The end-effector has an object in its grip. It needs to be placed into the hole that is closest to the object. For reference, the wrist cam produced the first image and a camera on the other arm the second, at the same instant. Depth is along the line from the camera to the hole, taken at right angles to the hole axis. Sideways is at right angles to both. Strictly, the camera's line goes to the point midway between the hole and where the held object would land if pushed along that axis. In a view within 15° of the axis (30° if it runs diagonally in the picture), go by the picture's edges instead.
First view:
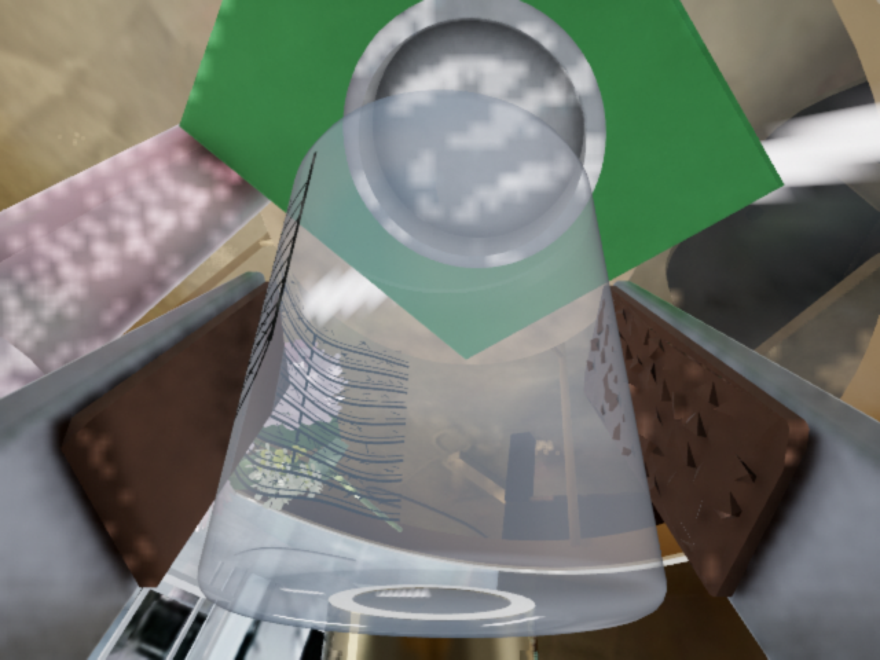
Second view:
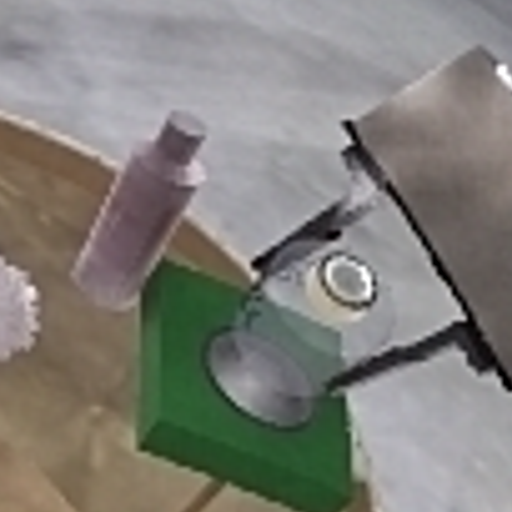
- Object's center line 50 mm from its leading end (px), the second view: [318, 311]
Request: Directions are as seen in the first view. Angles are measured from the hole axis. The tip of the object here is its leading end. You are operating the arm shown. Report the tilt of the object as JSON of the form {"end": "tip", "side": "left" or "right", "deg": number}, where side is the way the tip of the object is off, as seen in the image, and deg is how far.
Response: {"end": "tip", "side": "left", "deg": 17}
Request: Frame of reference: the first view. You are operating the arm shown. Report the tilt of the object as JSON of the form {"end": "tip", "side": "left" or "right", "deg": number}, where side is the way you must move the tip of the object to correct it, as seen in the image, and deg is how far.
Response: {"end": "tip", "side": "right", "deg": 17}
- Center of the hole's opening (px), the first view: [466, 159]
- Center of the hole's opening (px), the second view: [261, 377]
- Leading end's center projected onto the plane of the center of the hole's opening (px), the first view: [466, 162]
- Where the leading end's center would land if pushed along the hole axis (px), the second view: [261, 378]
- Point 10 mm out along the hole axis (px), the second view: [269, 368]
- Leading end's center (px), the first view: [442, 219]
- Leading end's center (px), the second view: [288, 343]
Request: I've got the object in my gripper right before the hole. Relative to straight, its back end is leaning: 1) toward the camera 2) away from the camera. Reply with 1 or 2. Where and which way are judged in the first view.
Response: 2
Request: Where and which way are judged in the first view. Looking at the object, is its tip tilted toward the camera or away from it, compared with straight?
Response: toward
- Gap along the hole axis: 35.4 mm
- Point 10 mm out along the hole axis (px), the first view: [460, 173]
